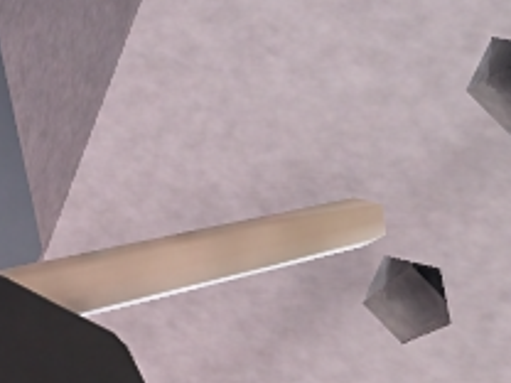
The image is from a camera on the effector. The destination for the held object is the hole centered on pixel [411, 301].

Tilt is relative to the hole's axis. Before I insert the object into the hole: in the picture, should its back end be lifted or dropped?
Dropped

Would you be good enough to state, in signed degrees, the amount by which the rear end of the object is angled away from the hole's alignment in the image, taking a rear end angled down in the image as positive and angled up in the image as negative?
-8°

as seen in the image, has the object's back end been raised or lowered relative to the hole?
it's been raised.

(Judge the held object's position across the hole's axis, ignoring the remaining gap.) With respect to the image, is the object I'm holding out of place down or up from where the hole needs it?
up

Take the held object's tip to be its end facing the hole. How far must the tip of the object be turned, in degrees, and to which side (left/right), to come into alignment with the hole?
5 degrees, left

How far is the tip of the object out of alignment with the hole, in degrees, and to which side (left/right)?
5 degrees, right

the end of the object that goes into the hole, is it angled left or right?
right

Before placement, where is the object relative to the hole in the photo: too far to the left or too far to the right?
It's too far to the left.
